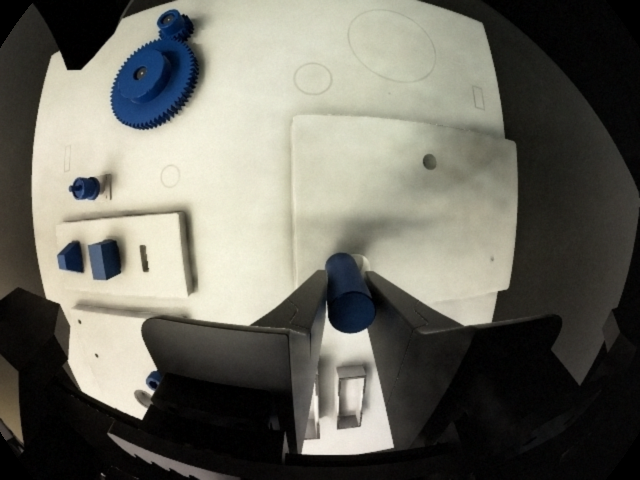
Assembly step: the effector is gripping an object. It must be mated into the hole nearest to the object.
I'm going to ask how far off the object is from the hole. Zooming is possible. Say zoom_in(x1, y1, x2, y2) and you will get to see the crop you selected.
zoom_in(300, 190, 420, 310)
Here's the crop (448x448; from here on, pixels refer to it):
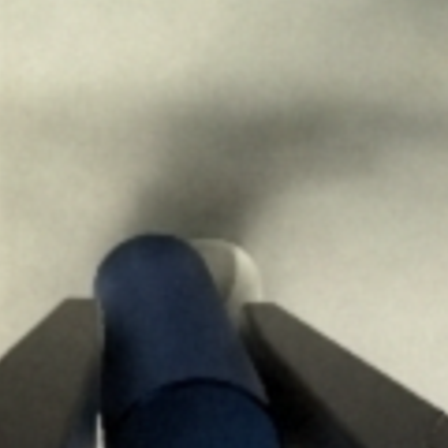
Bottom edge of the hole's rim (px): (202, 353)
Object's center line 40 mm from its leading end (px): (184, 419)
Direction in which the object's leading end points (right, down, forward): [0.00, -0.21, 0.98]
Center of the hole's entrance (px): (204, 296)

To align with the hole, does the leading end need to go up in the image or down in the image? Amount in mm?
Down, 2.1 mm

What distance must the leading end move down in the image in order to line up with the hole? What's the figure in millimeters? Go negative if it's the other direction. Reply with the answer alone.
+2.1
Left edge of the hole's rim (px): (145, 298)
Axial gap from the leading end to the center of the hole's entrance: 3.2 mm
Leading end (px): (152, 290)

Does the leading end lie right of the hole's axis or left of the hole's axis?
Left

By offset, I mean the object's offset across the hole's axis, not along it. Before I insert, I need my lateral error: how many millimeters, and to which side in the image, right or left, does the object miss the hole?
8.1 mm, left

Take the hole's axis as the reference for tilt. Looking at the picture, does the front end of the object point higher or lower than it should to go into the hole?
higher

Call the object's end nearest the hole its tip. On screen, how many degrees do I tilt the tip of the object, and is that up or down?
3°, down

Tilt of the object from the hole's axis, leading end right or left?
Right

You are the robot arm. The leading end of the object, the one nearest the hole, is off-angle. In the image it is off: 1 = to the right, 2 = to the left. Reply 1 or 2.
1
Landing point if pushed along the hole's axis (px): (148, 284)
